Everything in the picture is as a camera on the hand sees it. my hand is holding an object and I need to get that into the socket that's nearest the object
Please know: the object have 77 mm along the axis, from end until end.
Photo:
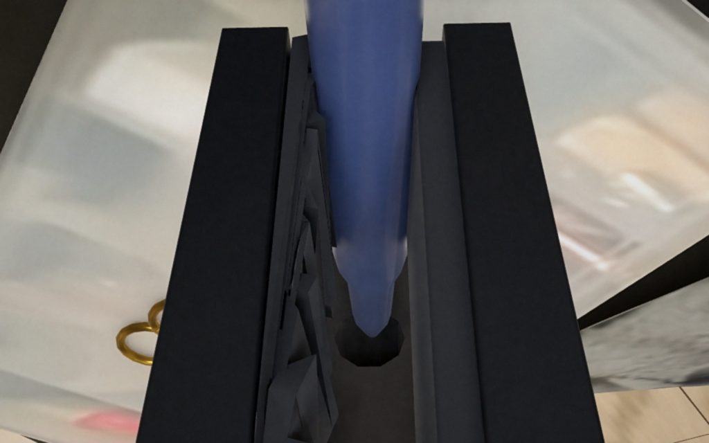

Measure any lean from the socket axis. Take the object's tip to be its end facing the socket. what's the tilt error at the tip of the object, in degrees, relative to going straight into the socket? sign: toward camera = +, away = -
-13°
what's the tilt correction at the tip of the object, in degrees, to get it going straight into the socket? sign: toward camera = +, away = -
+13°
